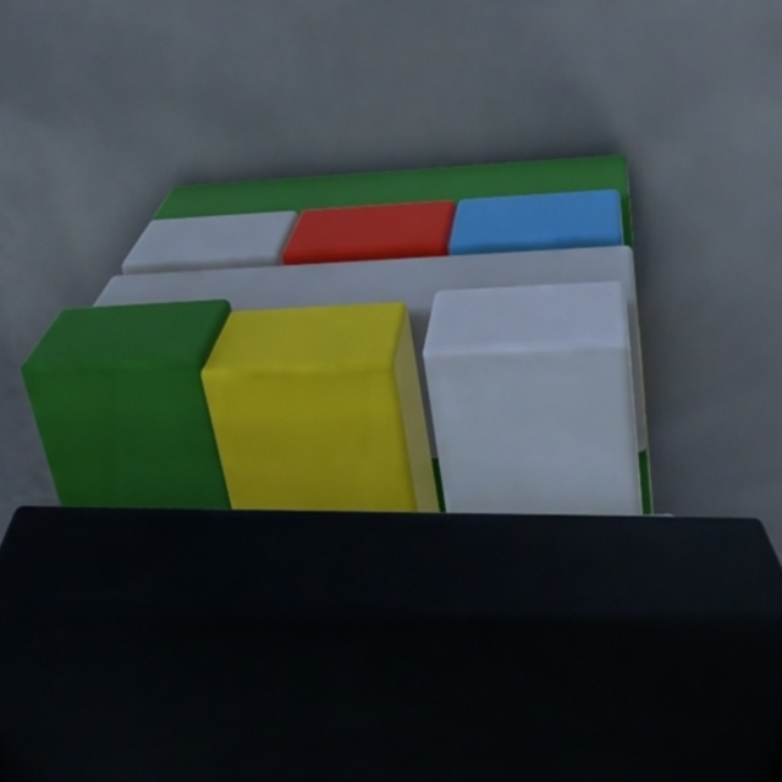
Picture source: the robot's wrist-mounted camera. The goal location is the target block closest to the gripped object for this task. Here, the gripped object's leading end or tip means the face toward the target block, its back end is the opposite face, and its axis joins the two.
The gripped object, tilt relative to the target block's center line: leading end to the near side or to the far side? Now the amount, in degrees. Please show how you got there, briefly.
Leading end at (388, 604)
10 mm back along its center line: (390, 710)
If it were straight, that would be at (366, 716)
The difference has a component of 10.5 px to the near side
At about 11.49 px/mm, that's 10.5 / 11.49 = 0.9 mm
Its back end leans asin(0.9 / 10) = 5° that way, so its leading end points to the far side
So: 5° to the far side
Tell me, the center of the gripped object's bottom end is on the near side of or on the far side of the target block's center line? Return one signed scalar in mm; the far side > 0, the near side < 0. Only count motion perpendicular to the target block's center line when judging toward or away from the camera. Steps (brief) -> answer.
Leading end at (388, 604), target block at (309, 445)
Gap along the axis ≈ 17.7 mm
Pushed straight on, it lands at (417, 452)
Its miss has a component of 21.0 px to the near side
Scale that way ≈ 9.75 px/mm
Offset = 21.0 / 9.75 = 2.2 mm
So: -2.2
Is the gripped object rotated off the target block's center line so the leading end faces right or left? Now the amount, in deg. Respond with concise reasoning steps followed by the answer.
Leading end at (388, 604)
10 mm back along its center line: (390, 710)
If it were straight, that would be at (366, 716)
The difference has a component of 20.9 px right
At about 15.77 px/mm, that's 20.9 / 15.77 = 1.3 mm
Its back end leans asin(1.3 / 10) = 7° that way, so its leading end points left
So: 7° left
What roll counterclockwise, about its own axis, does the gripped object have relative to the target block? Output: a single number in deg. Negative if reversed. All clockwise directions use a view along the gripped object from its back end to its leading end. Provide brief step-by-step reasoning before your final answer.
Across its leading end, its midline runs from (23, 599) to (747, 609)
Matched to the target block, that would run from (32, 648) to (749, 560)
So it's rolled about 10° clockwise
So: -10
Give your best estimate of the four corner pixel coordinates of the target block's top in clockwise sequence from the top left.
(194, 369), (395, 359), (420, 519), (230, 524)
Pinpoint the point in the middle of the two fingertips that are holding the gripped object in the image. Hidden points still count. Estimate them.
(385, 677)
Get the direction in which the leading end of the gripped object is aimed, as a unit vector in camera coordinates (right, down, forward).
[-0.02, -0.35, 0.94]
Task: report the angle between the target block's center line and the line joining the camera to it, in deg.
38
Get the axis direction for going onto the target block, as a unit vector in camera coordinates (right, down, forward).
[0.13, -0.41, 0.91]
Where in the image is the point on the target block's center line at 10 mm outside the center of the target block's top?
(284, 523)
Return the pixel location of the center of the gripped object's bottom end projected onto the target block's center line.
(261, 595)
